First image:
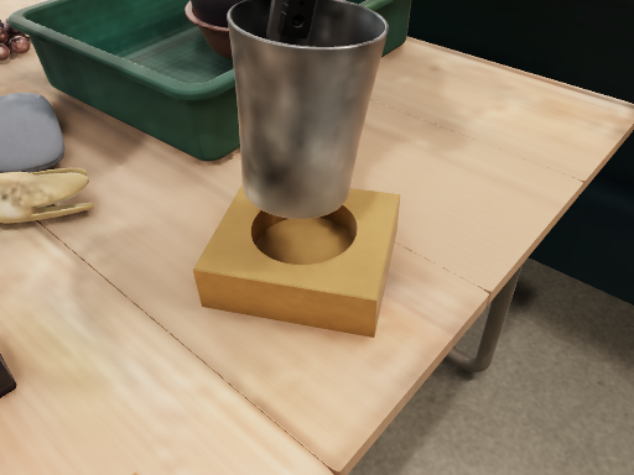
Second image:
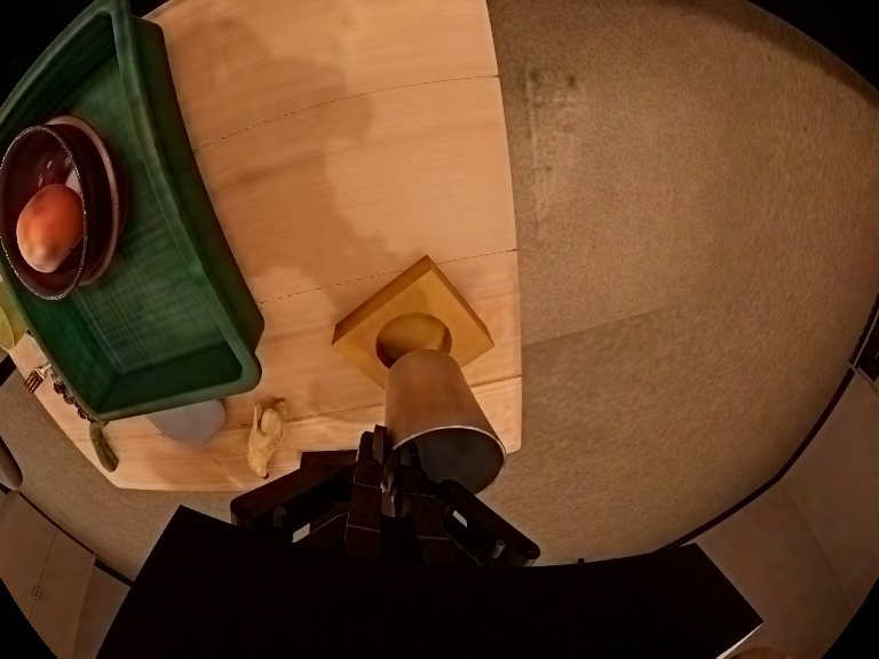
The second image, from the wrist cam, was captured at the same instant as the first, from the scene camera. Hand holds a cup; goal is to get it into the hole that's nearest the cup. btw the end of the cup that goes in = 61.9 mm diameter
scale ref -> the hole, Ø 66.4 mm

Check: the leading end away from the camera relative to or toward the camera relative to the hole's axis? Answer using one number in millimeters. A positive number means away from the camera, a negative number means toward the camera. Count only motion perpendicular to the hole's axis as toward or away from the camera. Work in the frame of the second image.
8.1

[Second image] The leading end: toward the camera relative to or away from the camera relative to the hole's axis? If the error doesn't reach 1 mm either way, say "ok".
away

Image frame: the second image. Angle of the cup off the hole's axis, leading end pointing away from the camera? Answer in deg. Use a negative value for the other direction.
6

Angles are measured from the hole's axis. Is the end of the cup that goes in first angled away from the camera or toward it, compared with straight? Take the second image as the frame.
away
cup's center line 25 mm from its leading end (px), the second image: (427, 400)
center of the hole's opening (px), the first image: (304, 227)
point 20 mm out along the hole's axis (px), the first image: (302, 202)
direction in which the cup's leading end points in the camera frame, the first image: [-0.08, 0.77, 0.63]
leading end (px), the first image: (296, 189)
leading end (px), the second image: (423, 380)
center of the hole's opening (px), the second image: (414, 345)
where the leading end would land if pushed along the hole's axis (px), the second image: (419, 352)
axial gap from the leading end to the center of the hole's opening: 36.9 mm
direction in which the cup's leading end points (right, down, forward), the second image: [-0.16, -0.45, 0.88]
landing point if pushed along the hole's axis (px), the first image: (299, 237)

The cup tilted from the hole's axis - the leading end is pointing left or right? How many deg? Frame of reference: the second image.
2 degrees left

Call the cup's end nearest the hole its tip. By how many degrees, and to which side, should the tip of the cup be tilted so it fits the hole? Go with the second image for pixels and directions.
2° to the right
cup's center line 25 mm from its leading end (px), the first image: (298, 150)
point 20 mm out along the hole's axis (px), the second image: (415, 360)

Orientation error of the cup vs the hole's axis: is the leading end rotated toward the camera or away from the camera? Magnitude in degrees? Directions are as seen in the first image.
2 degrees toward

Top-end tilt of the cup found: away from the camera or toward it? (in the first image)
The top end is tilted 2° away from the camera.
